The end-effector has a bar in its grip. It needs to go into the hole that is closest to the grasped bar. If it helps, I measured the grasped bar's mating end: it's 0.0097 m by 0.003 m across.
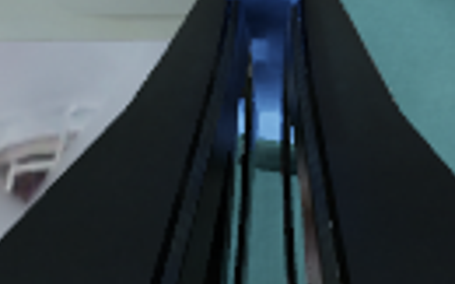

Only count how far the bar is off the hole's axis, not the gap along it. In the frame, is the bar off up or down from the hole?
up
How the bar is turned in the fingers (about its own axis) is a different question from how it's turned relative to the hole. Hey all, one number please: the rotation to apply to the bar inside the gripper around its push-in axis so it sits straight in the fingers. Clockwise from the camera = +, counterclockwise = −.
-9°
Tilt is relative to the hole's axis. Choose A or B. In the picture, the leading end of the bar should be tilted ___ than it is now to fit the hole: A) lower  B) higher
B
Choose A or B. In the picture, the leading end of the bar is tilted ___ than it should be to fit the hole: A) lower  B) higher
A
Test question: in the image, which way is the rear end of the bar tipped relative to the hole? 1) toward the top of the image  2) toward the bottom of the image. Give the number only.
1
